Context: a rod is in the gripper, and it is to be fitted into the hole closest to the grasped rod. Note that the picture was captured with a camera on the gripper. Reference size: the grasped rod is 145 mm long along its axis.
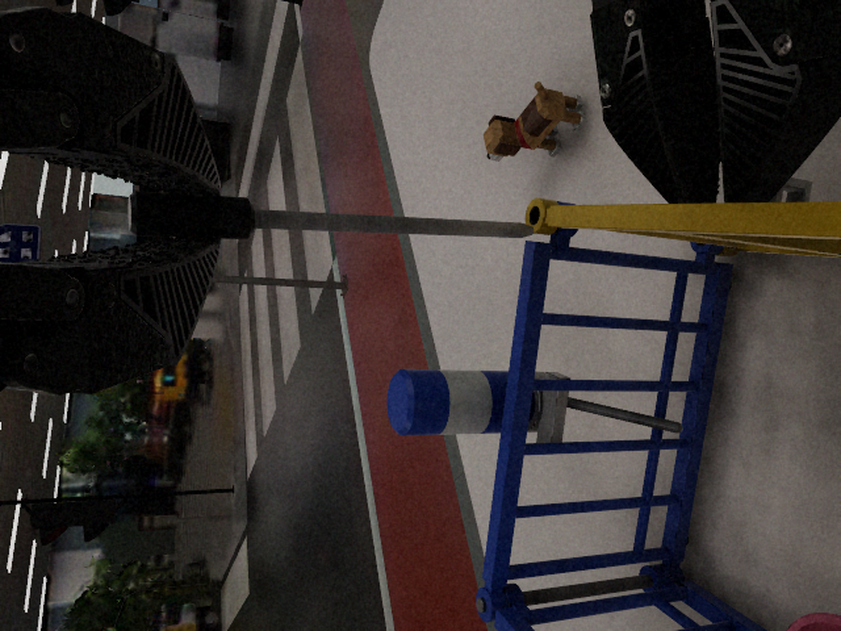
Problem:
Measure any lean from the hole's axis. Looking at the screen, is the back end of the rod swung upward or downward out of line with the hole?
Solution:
downward
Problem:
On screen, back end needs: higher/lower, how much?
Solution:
Higher, 3°
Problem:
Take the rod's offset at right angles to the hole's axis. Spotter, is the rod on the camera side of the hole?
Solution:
Yes
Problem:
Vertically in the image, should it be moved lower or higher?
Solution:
Higher
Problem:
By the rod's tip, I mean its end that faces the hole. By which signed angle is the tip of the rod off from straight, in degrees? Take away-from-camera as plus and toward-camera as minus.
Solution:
+5°
